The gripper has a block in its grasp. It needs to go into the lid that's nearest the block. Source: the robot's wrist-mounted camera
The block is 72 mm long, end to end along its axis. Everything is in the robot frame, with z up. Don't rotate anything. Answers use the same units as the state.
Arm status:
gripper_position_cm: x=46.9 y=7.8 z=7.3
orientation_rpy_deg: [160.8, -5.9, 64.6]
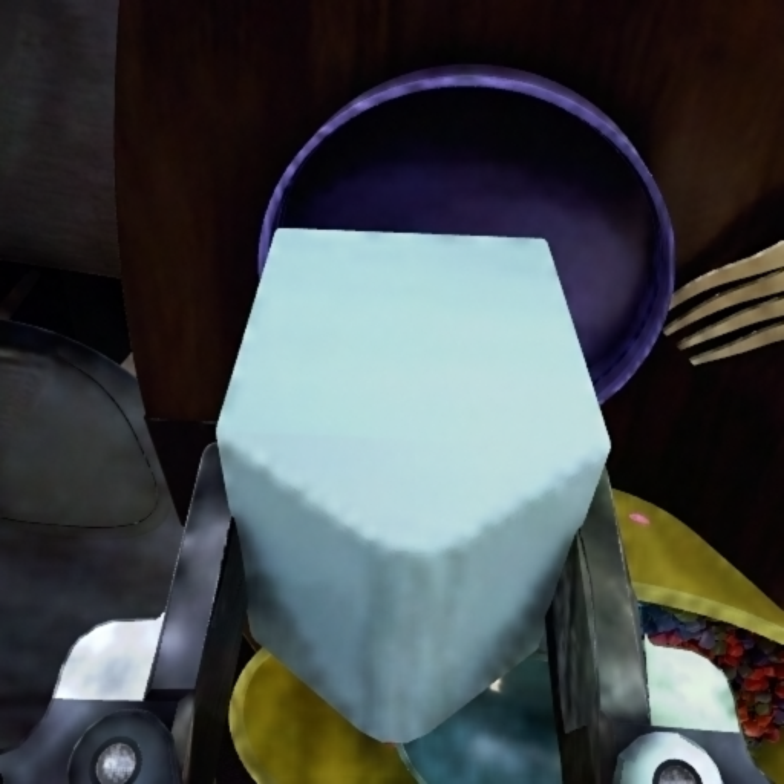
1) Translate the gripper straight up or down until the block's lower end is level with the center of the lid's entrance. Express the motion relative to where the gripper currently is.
x=0.0 y=0.0 z=-1.9
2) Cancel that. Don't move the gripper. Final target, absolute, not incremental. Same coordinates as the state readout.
x=46.9 y=7.8 z=7.3
